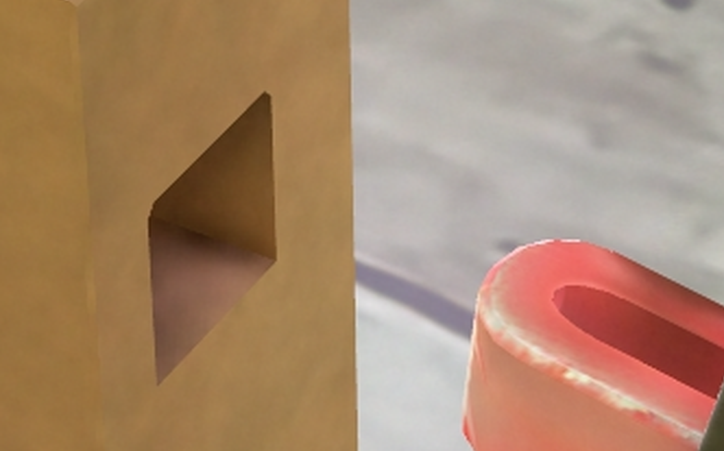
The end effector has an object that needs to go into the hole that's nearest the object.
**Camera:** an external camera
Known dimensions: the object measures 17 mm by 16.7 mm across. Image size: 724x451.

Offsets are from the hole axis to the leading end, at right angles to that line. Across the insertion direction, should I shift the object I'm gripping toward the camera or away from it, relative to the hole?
I should shift it away from the camera.

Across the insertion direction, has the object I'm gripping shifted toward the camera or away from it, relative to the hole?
It has shifted toward the camera.

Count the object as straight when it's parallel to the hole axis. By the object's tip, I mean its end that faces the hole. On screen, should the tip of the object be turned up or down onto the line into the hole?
down

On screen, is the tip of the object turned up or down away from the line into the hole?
up

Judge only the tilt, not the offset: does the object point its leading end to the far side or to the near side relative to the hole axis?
near side

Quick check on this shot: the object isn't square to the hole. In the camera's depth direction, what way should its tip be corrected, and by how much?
Away from the camera, 5°

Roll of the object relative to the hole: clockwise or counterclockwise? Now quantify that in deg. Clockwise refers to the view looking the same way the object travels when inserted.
counterclockwise, 3°

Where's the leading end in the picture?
(484, 321)

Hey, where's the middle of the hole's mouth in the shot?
(213, 235)

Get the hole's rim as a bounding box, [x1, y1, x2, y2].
[146, 84, 276, 387]

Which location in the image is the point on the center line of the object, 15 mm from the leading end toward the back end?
(623, 392)

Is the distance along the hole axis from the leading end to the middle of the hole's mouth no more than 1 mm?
no

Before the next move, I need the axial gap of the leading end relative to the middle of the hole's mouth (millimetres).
29.7 mm

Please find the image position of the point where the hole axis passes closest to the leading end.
(485, 334)

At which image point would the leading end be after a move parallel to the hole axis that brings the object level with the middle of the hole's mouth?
(212, 223)
